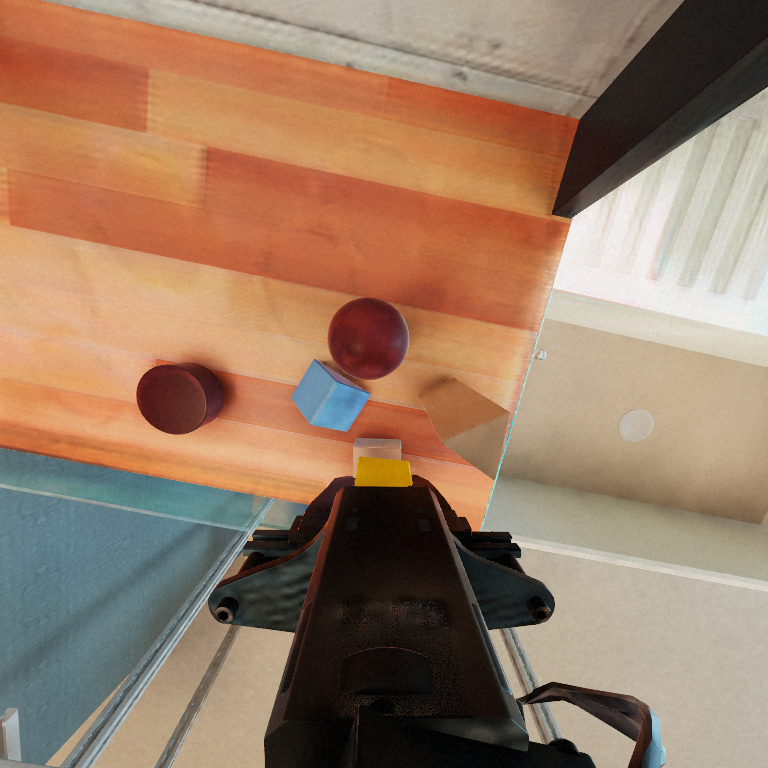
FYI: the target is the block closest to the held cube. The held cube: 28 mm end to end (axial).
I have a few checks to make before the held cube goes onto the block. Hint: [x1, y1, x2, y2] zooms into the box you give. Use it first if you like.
[330, 420, 430, 520]
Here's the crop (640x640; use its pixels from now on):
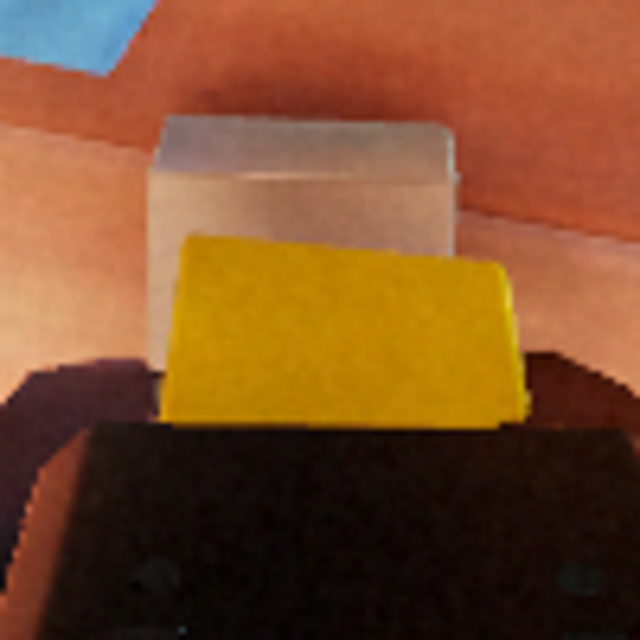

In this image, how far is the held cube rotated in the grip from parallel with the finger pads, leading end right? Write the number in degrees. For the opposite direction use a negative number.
0

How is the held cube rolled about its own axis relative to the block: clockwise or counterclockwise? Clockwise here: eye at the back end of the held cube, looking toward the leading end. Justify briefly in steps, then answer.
Across its leading end, its midline runs from (167, 357) to (481, 387)
Matched to the block, that would run from (167, 369) to (483, 375)
So it's rolled about 5° clockwise
Answer: clockwise

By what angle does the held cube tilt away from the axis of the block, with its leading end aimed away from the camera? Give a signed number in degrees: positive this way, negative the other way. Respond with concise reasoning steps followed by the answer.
Leading end at (325, 372)
10 mm back along its center line: (326, 455)
If it were straight, that would be at (323, 435)
The difference has a component of 20.4 px farther from the camera
At about 10.89 px/mm, that's 20.4 / 10.89 = 1.9 mm
Its back end leans asin(1.9 / 10) = 11° that way, so its leading end points closer to the camera
Answer: -11
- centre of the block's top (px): (298, 320)
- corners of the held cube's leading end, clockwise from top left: (182, 226), (507, 257), (458, 507), (154, 480)
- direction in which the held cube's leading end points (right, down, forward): [-0.01, -0.36, 0.93]
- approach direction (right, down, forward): [0.01, -0.18, 0.98]
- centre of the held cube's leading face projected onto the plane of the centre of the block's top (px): (327, 339)
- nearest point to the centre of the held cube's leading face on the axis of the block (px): (295, 353)
